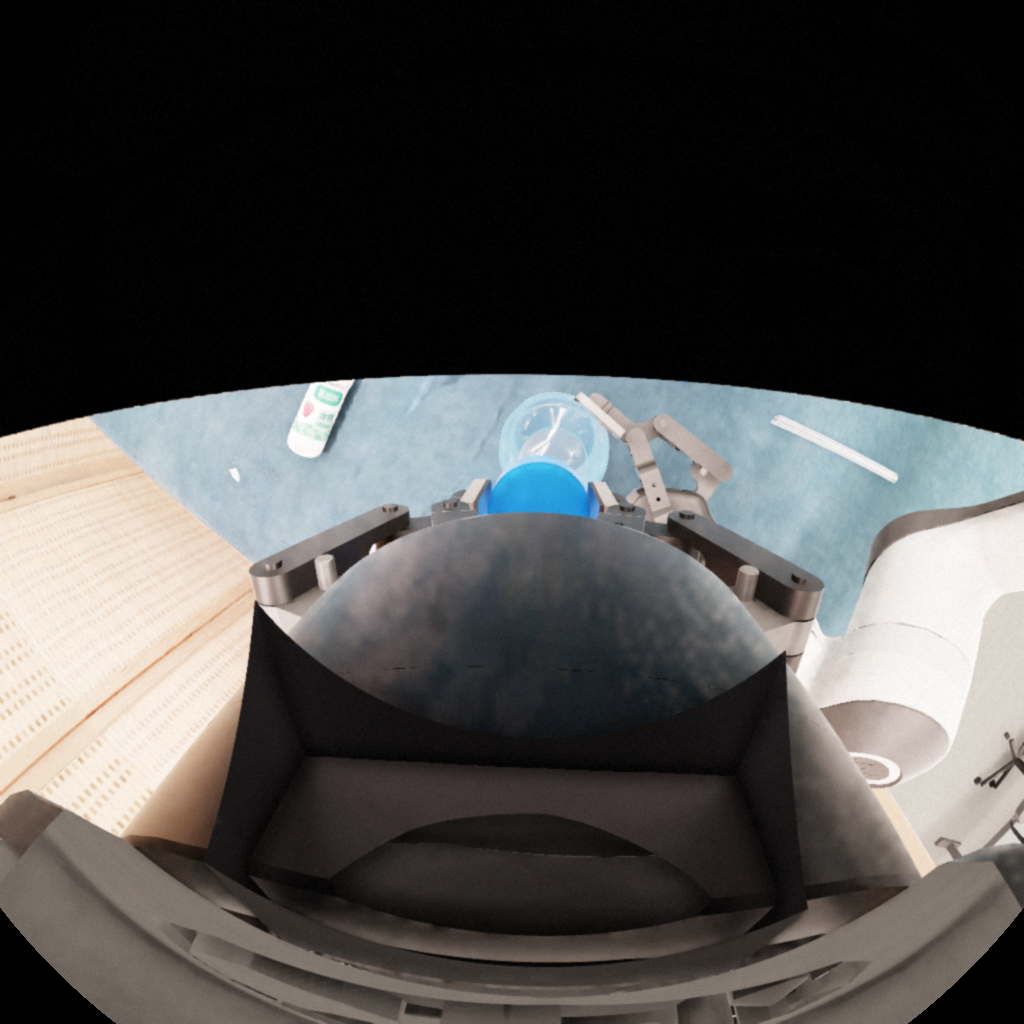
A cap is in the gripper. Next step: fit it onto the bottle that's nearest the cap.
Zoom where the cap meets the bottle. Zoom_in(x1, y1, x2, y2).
zoom_in(430, 380, 630, 580)
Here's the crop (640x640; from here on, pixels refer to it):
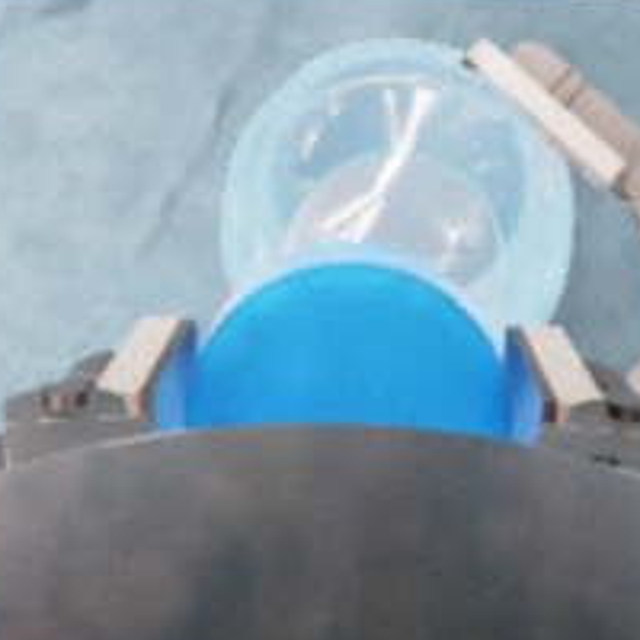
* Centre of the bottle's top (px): (394, 272)
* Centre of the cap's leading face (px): (350, 391)
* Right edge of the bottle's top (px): (508, 274)
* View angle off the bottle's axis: 9°
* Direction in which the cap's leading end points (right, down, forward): [0.07, -0.25, 0.97]

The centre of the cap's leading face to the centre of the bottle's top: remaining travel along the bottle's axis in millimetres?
Unclear from nearly end-on: probably 20 to 42 mm. A side view would settle it.
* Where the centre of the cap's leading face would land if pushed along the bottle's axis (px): (355, 353)
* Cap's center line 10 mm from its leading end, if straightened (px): (347, 410)

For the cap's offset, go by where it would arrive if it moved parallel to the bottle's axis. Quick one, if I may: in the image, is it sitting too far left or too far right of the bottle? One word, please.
left

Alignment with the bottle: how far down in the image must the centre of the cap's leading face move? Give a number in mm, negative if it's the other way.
-13
